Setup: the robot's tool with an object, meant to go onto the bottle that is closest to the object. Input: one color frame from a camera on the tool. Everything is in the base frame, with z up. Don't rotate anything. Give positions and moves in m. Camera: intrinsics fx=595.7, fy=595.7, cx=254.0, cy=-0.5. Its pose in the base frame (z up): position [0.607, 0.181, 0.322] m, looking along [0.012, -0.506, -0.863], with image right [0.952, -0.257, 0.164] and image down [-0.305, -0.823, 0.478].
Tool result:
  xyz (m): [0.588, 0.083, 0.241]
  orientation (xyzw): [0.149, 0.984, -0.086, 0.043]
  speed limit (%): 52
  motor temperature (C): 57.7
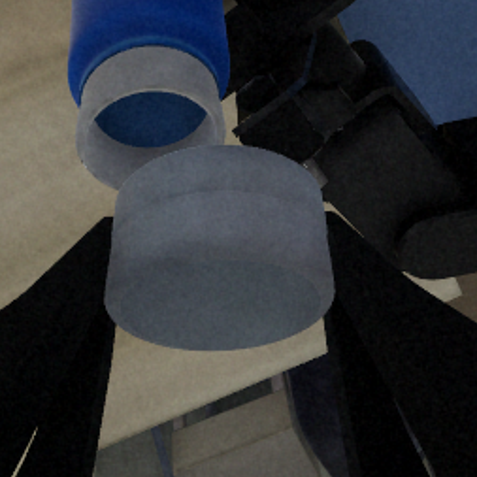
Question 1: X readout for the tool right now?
0.588 m
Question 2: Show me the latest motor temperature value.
57.7 C
